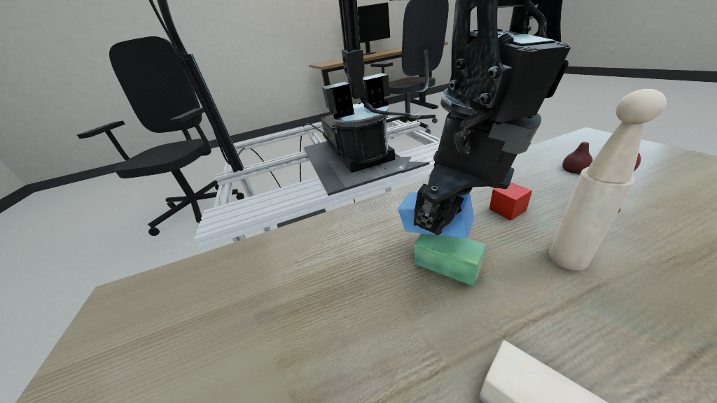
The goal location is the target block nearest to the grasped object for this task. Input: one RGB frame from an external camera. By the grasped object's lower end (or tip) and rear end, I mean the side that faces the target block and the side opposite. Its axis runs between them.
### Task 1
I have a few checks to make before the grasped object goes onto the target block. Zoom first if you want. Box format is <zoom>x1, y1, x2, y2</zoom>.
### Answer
<zoom>360, 170, 500, 310</zoom>
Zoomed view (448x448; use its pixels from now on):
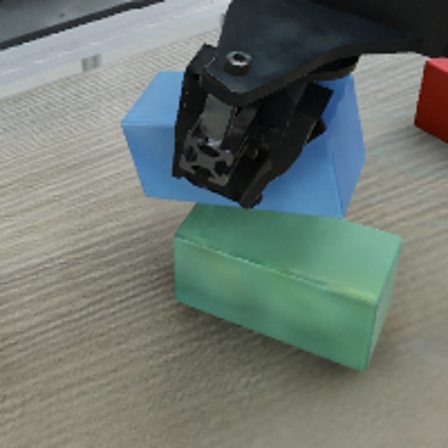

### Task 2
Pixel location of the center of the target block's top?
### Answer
(284, 235)

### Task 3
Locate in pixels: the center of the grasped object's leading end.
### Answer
(251, 178)

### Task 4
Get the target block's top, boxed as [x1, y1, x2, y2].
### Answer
[171, 178, 405, 306]

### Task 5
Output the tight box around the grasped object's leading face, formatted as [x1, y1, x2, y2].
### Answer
[144, 142, 369, 224]

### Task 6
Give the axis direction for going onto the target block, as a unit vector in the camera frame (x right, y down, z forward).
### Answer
[0.15, 0.82, 0.55]

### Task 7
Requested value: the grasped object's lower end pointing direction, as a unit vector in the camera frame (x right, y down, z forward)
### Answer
[0.35, 0.82, 0.46]

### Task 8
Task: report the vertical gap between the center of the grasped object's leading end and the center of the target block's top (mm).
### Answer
14.0 mm

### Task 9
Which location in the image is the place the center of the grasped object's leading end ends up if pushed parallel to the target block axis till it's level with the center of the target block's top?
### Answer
(250, 213)

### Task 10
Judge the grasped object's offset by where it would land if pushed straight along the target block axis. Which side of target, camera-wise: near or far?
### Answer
Far.

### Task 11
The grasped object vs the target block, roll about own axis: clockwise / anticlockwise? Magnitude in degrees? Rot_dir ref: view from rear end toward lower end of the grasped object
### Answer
Anticlockwise, 1°

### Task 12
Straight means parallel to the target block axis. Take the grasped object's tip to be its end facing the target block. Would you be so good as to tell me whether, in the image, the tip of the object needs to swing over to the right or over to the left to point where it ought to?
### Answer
It needs to swing 13° over to the left.

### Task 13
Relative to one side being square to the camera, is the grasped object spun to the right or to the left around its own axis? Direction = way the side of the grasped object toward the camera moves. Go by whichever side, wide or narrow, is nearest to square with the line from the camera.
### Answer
Left

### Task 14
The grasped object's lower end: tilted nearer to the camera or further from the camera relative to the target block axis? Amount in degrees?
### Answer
0°
